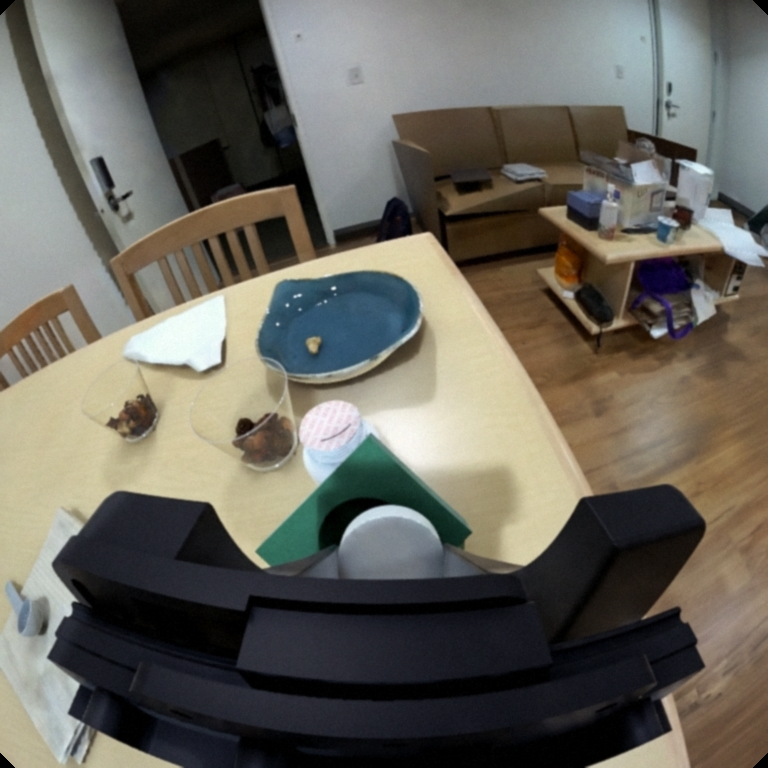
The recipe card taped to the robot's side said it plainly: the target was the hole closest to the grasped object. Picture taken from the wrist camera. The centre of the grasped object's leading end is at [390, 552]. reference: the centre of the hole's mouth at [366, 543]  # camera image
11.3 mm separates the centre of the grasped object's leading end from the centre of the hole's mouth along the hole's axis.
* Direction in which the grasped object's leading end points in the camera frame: [0.00, 0.09, 1.00]
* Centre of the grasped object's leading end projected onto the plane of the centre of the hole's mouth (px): [390, 542]
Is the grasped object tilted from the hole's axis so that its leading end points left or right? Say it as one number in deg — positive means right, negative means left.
-1
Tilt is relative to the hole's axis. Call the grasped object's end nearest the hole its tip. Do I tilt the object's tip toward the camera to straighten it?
Yes.
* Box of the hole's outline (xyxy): [318, 497, 415, 585]
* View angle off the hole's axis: 23 degrees
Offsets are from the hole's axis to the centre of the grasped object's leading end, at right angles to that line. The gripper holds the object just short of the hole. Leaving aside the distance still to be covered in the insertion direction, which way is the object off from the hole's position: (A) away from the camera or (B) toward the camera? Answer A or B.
B
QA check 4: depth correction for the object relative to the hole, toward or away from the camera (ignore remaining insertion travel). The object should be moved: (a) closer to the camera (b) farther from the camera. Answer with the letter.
b
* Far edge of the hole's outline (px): [362, 584]
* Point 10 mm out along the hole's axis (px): [364, 551]
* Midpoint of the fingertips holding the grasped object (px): [388, 552]
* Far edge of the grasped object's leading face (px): [385, 595]
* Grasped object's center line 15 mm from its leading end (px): [391, 565]
